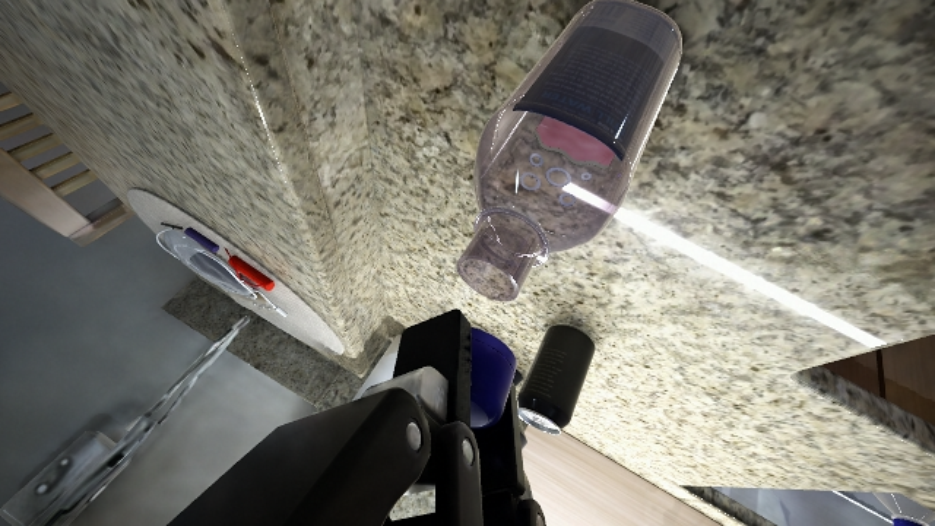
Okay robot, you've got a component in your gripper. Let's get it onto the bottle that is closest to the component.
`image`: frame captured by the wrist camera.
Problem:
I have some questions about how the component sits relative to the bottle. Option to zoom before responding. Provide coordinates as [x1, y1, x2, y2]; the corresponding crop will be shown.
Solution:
[400, 220, 580, 400]
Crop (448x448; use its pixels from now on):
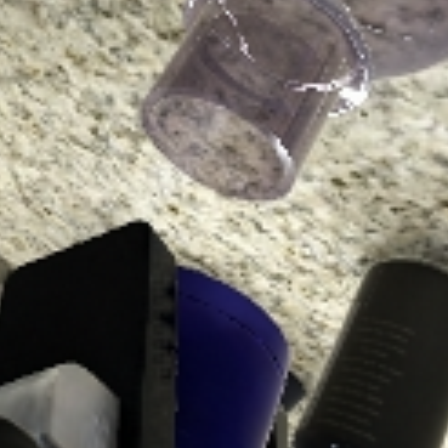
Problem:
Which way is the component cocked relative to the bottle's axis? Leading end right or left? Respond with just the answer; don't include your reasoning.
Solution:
Left
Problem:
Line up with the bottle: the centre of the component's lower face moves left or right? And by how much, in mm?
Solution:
Left, 8.5 mm
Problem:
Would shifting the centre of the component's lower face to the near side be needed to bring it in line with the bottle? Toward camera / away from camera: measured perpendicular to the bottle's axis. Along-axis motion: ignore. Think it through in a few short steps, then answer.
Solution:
Leading end at (181, 330), bottle at (215, 147)
Gap along the axis ≈ 25.4 mm
Pushed straight on, it lands at (260, 184)
Its miss has a component of 10.4 px to the far side
Scale that way ≈ 3.31 px/mm
Offset = 10.4 / 3.31 = 3.1 mm
Final answer: Yes
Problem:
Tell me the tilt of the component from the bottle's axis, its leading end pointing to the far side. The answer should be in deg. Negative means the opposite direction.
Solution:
12
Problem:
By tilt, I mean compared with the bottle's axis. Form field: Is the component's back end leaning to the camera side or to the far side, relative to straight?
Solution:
The back end leans 12° to the camera side.
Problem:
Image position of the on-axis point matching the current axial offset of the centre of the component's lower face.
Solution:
(130, 290)
